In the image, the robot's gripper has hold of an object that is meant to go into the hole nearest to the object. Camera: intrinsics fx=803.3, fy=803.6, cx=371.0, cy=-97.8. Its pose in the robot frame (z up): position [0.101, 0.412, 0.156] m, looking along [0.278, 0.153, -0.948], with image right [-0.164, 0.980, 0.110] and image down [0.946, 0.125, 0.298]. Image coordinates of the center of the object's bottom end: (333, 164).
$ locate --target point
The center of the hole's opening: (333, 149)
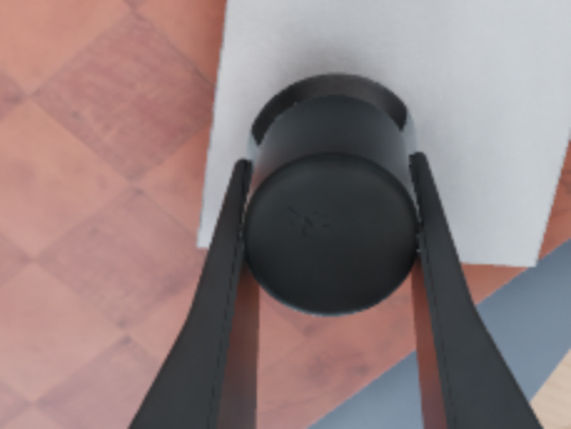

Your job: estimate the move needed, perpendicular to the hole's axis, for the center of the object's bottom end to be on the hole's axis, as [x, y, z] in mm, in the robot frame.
[-0.2, 0.1, 0.0]
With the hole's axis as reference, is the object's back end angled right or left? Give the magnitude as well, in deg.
Left, 4°
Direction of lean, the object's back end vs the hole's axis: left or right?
Left
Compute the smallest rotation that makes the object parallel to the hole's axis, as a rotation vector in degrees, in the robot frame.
[-6, 6, 0]
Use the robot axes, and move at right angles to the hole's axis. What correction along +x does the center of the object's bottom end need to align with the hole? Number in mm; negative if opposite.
0
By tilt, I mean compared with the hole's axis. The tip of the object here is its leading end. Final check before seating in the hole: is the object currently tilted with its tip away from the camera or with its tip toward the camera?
It is tilted with its tip 7° away from the camera.
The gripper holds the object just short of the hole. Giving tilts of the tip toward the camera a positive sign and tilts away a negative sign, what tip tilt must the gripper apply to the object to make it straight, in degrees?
+7°
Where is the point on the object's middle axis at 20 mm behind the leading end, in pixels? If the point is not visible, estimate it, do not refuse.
(331, 226)
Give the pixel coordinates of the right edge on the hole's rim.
(417, 138)
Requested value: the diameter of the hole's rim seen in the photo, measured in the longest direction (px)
172 px
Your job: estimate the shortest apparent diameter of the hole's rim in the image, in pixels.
147 px
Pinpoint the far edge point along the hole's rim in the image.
(340, 220)
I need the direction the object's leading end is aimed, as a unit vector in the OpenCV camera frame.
[-0.03, -0.19, 0.98]
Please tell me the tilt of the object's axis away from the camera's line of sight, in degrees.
29°
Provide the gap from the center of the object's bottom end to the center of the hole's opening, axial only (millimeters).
4 mm
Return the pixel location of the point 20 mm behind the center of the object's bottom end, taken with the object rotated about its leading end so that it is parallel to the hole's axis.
(341, 237)
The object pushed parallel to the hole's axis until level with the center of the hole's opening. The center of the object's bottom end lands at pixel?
(332, 150)
